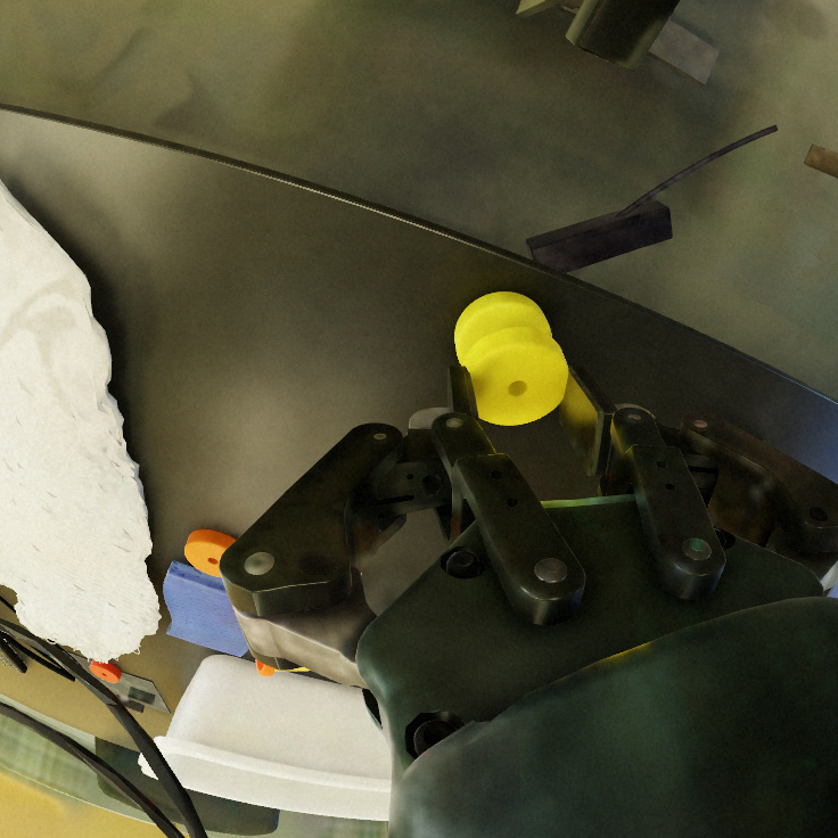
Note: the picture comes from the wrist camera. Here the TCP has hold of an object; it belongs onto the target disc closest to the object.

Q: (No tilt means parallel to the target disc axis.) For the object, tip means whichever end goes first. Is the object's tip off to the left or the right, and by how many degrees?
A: The right, 2°
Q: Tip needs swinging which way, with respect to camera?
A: Away from the camera.
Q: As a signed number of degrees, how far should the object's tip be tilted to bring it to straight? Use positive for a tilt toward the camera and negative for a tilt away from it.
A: -5°
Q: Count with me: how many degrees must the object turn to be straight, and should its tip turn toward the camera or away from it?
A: 5 degrees, away from the camera.
